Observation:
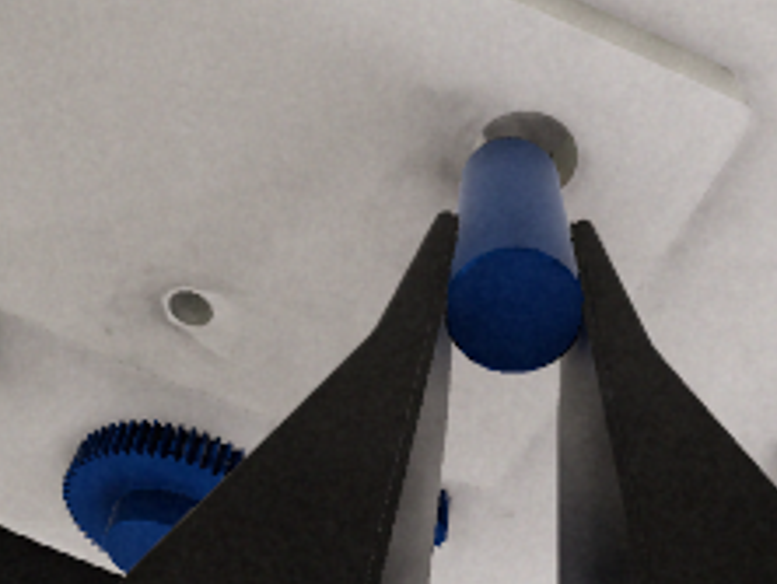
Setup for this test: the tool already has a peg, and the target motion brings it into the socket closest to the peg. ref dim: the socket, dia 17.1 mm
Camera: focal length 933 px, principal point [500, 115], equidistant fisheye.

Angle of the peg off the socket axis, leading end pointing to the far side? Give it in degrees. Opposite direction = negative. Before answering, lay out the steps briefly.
If it were straight, the peg would be seen about 33° from end-on
It's seen about 17° from end-on
Its rear end leans 33 - 17 = 16° to the near side, so its leading end points to the far side
Answer: 16
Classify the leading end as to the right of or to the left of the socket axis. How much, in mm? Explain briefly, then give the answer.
Leading end at [509, 183], socket at [525, 157]
Gap along the axis ≈ 4.2 mm
Pushed straight in, it lands at [509, 169]
Its miss has a component of 15.2 px left
Scale that way ≈ 6.07 px/mm
Offset = 15.2 / 6.07 = 2.5 mm
Answer: Left, 2.5 mm
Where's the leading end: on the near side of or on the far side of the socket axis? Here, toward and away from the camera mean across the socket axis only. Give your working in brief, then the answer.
Leading end at [509, 183], socket at [525, 157]
Gap along the axis ≈ 4.2 mm
Pushed straight in, it lands at [509, 169]
Its miss has a component of 11.9 px to the far side
Scale that way ≈ 5.17 px/mm
Offset = 11.9 / 5.17 = 2.3 mm
Answer: Far side
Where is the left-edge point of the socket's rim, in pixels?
[472, 157]
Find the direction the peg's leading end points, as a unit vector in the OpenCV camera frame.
[0.00, -0.23, 0.97]
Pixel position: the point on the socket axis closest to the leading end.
[525, 171]
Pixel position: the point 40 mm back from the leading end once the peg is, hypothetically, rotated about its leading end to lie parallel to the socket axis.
[507, 353]
